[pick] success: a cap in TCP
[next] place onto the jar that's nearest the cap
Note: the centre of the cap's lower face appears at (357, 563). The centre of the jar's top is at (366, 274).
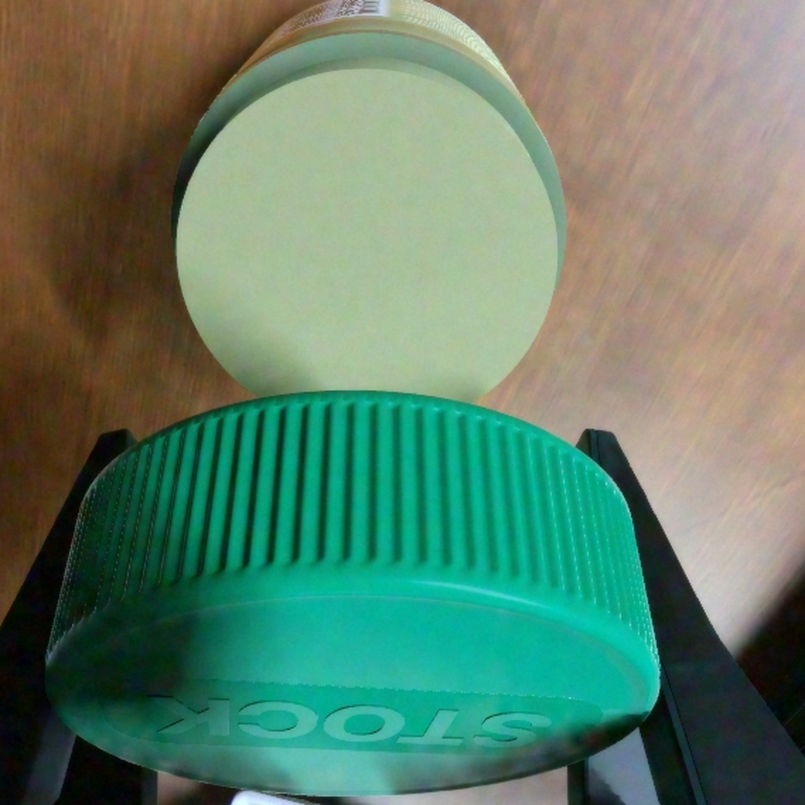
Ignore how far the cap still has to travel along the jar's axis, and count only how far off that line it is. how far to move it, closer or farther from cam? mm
closer, 20.5 mm
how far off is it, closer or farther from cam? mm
farther, 20.5 mm
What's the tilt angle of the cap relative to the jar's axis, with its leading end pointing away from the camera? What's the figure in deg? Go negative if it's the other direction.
-18.4
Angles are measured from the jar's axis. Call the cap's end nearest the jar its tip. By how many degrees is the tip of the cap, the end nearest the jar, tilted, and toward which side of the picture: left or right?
2.2° to the left
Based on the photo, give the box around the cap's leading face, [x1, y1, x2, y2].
[79, 388, 630, 665]
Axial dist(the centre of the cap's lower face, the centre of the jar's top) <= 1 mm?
no
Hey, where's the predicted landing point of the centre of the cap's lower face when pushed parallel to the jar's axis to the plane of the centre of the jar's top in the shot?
(366, 386)
